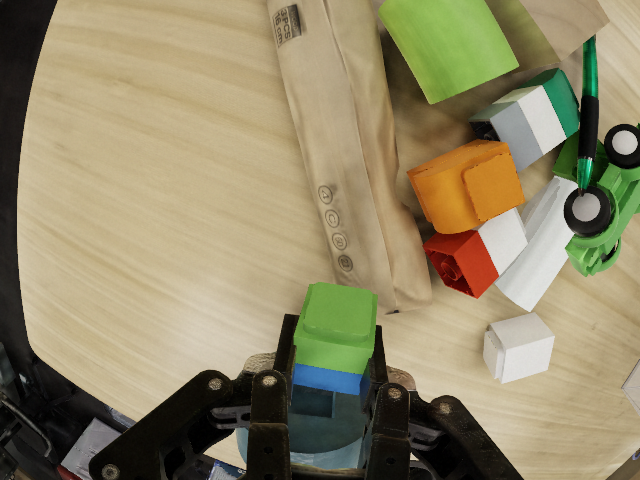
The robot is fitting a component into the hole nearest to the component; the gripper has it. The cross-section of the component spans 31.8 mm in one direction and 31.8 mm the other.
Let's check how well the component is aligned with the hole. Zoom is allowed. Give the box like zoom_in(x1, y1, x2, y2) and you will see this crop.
zoom_in(220, 250, 440, 470)
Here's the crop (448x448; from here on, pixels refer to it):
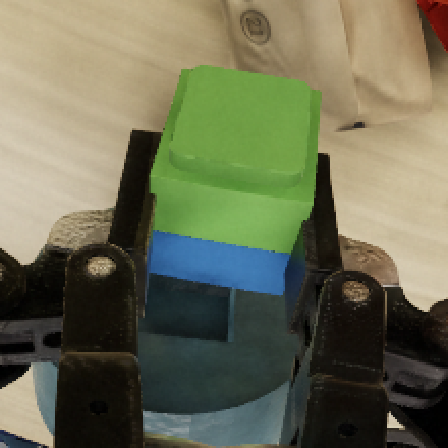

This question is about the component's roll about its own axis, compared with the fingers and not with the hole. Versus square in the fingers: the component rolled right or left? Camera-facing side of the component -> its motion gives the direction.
left

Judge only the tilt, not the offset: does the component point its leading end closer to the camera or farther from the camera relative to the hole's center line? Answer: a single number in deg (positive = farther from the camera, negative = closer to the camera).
16

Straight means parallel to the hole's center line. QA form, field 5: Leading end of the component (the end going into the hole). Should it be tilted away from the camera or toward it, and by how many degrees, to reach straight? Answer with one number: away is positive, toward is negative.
-16°

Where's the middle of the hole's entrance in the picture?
[174, 290]

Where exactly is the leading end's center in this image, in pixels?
[226, 231]

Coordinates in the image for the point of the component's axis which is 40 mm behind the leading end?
[243, 125]

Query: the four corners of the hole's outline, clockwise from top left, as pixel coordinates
[124, 244], [236, 257], [233, 342], [104, 326]

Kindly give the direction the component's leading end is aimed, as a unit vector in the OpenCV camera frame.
[-0.06, 0.82, 0.58]

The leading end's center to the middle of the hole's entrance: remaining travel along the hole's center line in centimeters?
2.32 cm

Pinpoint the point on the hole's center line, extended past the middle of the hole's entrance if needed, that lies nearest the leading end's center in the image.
[181, 227]

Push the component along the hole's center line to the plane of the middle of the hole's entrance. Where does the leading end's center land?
[216, 294]
